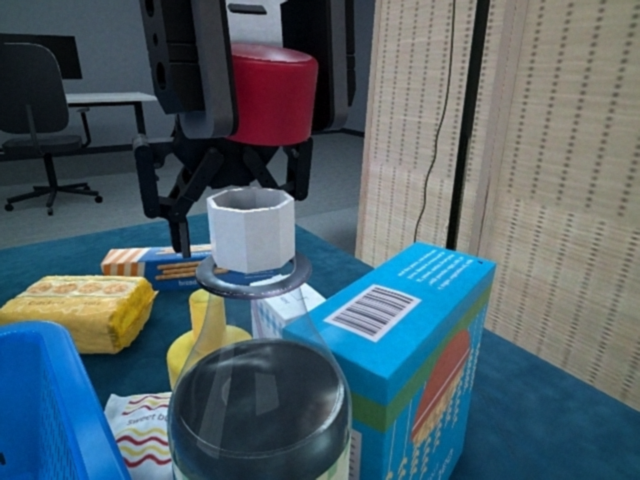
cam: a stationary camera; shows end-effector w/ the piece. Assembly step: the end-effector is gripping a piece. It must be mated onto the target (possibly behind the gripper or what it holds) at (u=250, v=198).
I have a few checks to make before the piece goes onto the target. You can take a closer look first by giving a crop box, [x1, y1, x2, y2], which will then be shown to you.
[150, 0, 400, 250]
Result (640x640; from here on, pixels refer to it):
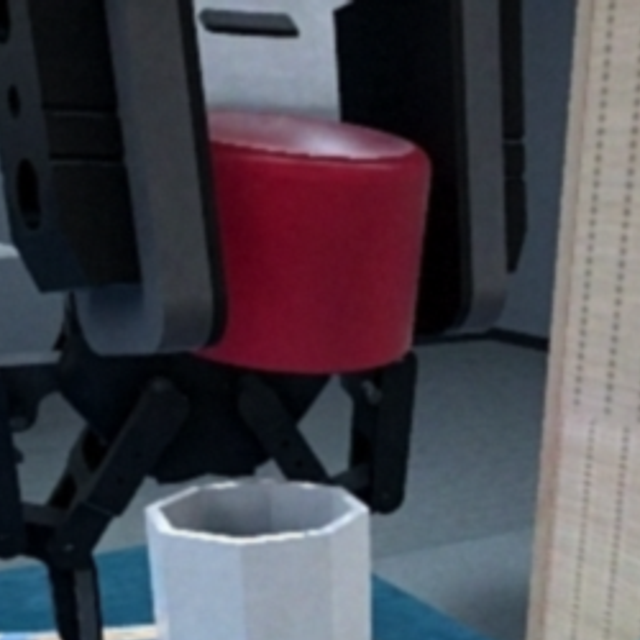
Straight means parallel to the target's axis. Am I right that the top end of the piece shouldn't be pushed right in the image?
Yes
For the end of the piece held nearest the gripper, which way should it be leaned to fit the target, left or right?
left
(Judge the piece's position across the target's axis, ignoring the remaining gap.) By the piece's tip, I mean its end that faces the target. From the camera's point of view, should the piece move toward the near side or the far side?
Toward the near side.
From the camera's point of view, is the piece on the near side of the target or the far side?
The far side.
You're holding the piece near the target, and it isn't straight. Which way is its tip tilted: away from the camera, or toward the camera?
away
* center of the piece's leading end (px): (282, 327)
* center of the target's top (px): (257, 508)
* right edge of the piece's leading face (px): (409, 338)
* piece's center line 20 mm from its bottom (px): (292, 140)
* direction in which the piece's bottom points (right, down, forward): [-0.12, 0.85, 0.51]
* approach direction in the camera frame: [-0.01, 0.93, 0.38]
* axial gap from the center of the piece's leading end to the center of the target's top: 17 mm
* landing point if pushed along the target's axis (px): (289, 476)
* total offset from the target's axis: 14 mm
